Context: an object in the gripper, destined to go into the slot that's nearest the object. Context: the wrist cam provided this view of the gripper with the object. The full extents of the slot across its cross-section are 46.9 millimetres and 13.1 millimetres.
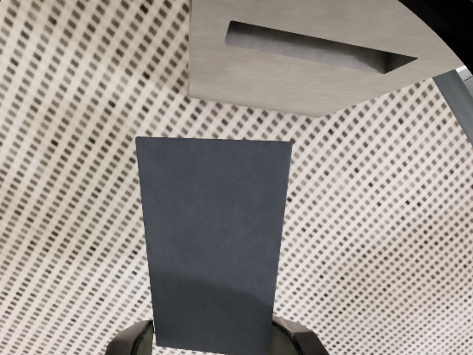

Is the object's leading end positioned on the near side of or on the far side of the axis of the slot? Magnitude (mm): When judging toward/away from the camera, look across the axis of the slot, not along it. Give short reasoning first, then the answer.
Leading end at (214, 140), slot at (317, 50)
Gap along the axis ≈ 22.0 mm
Pushed straight in, it lands at (222, 46)
Its miss has a component of 4.9 px to the far side
Scale that way ≈ 1.62 px/mm
Offset = 4.9 / 1.62 = 3.0 mm
Answer: Far side, 3.0 mm
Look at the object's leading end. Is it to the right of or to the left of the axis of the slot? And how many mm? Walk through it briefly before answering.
Leading end at (214, 140), slot at (317, 50)
Gap along the axis ≈ 22.0 mm
Pushed straight in, it lands at (222, 46)
Its miss has a component of 94.3 px left
Scale that way ≈ 3.84 px/mm
Offset = 94.3 / 3.84 = 24.6 mm
Answer: Left, 24.6 mm
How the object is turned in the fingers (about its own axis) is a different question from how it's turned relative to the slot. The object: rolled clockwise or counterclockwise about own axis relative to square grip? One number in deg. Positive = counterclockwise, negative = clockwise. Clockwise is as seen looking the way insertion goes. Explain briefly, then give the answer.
Across its leading end, its midline runs from (142, 138) to (291, 142)
Square in the fingers, that would run from (137, 136) to (287, 144)
So it's rolled about 13° counterclockwise
Answer: 13
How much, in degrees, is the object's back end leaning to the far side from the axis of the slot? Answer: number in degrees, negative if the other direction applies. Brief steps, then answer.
Leading end at (214, 140)
50 mm back along its center line: (210, 291)
If it were straight, that would be at (201, 290)
The difference has a component of 0.5 px to the far side
At about 1.11 px/mm, that's 0.5 / 1.11 = 0.5 mm
Its back end leans asin(0.5 / 50) = 1° that way, so its leading end points to the near side
Answer: 1
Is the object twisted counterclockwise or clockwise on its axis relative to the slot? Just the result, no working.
Counterclockwise
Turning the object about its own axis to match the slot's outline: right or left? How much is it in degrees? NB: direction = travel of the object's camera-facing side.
Right, 14°
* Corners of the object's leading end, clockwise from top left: (134, 136), (293, 140), (288, 144), (149, 140)
